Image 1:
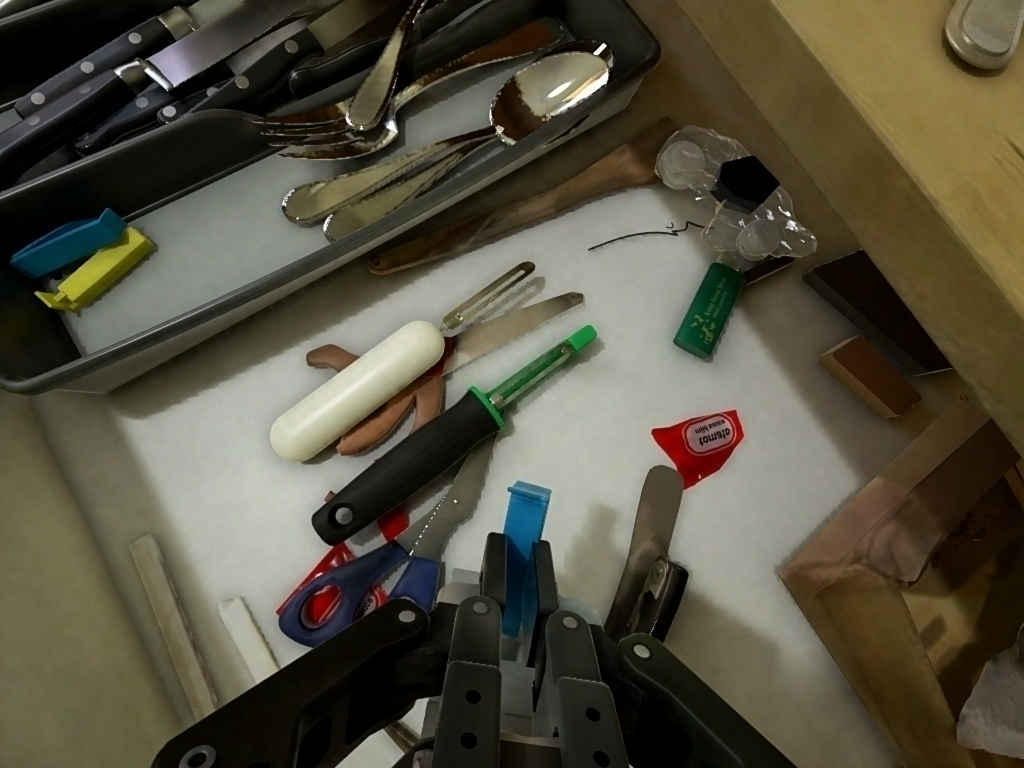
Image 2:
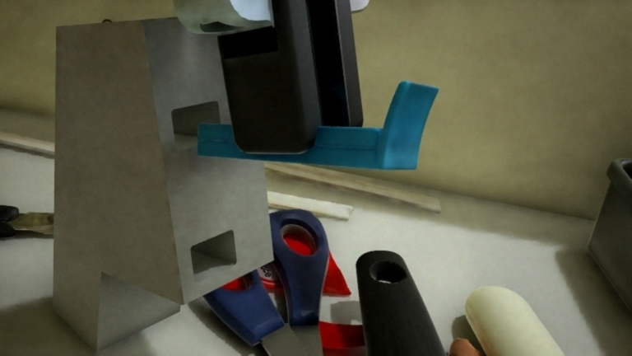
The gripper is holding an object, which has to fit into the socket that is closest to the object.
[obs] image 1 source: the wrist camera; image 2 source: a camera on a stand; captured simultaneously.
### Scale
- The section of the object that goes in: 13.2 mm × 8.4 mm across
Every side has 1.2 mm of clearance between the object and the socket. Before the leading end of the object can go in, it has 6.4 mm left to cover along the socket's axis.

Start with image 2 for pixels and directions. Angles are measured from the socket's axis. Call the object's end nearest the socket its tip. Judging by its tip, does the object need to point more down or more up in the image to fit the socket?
up
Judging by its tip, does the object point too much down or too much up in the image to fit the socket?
down
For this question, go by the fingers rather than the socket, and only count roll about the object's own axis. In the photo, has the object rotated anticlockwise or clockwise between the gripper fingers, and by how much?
It has rotated 14° clockwise between the fingers.
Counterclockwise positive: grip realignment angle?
+14°
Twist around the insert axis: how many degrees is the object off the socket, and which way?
14°, clockwise
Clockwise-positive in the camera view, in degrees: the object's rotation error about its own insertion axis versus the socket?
14°
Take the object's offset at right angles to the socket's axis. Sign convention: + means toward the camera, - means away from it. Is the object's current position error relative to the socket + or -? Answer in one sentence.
The error is -.
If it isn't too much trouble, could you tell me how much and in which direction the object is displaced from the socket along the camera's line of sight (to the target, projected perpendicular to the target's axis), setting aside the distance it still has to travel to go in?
1.4 mm away from the camera
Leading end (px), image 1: (503, 626)
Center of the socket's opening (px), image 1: (500, 648)
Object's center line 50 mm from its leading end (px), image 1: (528, 506)
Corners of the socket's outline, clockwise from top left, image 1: (480, 634), (521, 641), (522, 662), (479, 655)
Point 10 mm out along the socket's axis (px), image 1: (506, 624)
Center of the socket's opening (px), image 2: (197, 125)
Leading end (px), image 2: (216, 140)
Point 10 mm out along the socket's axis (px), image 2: (222, 127)
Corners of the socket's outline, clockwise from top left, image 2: (170, 110), (217, 100), (222, 139), (176, 151)
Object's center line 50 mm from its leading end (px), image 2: (374, 145)
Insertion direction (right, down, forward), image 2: [-0.76, -0.12, 0.64]
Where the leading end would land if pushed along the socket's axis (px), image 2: (200, 138)
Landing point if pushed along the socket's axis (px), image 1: (499, 641)
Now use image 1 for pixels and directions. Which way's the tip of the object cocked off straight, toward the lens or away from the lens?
Away
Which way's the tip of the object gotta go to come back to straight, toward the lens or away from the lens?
Toward
